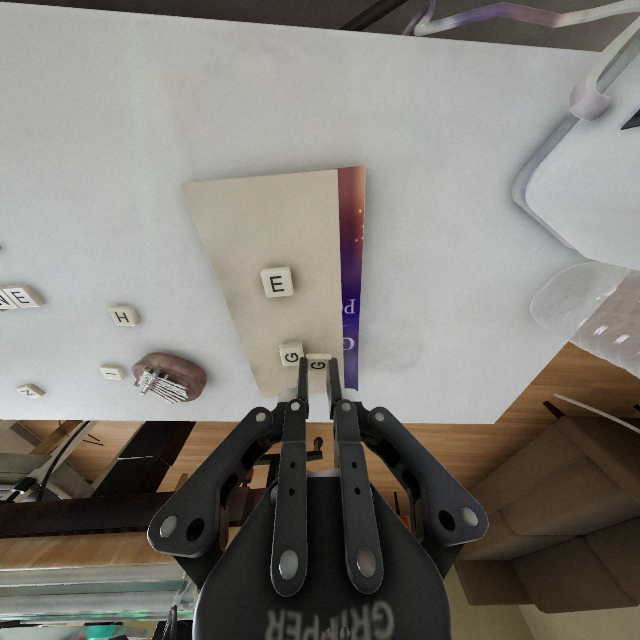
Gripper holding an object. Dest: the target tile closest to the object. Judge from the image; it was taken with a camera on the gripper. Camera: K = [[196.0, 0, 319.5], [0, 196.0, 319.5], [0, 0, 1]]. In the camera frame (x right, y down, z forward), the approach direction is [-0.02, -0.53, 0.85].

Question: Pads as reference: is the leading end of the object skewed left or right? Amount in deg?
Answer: Unclear from this view: probably between 29° left and 8° right. A closer look or another angle would help.
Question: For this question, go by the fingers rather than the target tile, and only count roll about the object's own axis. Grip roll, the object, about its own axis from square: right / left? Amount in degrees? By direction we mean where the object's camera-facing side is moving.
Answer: 1° right
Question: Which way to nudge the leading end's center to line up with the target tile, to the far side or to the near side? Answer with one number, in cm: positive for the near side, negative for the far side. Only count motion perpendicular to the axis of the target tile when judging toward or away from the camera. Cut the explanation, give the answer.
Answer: -0.9
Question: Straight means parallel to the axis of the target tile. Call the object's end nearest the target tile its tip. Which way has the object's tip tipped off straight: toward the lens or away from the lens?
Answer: Toward the lens, by 15°.
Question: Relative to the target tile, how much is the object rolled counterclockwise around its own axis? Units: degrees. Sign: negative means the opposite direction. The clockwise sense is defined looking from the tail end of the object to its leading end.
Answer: -8
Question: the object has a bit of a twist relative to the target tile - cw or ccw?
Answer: cw
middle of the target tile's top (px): (292, 358)
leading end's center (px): (318, 360)
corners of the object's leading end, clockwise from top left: (306, 353), (331, 353), (329, 366), (306, 366)
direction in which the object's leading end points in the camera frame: [-0.02, -0.73, 0.68]
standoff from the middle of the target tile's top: 1.0 cm
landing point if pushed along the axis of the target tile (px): (318, 352)
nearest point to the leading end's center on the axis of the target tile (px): (290, 366)
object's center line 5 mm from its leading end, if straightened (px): (318, 364)
